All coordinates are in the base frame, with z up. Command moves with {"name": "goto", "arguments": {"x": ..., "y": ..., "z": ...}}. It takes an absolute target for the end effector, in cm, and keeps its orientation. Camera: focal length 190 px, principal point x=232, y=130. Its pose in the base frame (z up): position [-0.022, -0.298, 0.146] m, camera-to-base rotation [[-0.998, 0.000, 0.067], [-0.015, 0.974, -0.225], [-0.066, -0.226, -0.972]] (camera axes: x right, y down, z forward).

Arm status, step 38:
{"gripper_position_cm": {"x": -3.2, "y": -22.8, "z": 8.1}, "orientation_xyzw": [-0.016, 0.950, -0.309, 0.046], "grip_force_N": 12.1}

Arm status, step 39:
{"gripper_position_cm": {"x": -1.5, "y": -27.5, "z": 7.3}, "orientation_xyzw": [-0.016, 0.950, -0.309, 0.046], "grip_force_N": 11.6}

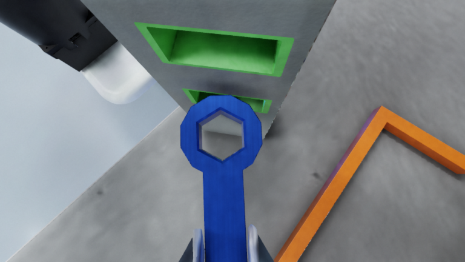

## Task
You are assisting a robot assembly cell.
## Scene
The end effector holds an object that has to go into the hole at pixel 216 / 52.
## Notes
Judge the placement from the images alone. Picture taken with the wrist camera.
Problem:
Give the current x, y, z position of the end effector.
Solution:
{"x": -1.5, "y": -27.5, "z": 7.3}
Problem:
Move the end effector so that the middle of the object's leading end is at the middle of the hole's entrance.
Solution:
{"name": "goto", "arguments": {"x": -1.6, "y": -28.0, "z": 9.4}}
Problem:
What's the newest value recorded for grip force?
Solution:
11.6 N
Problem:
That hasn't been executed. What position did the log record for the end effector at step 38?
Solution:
{"x": -3.2, "y": -22.8, "z": 8.1}
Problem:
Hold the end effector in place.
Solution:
{"name": "goto", "arguments": {"x": -1.5, "y": -27.5, "z": 7.3}}
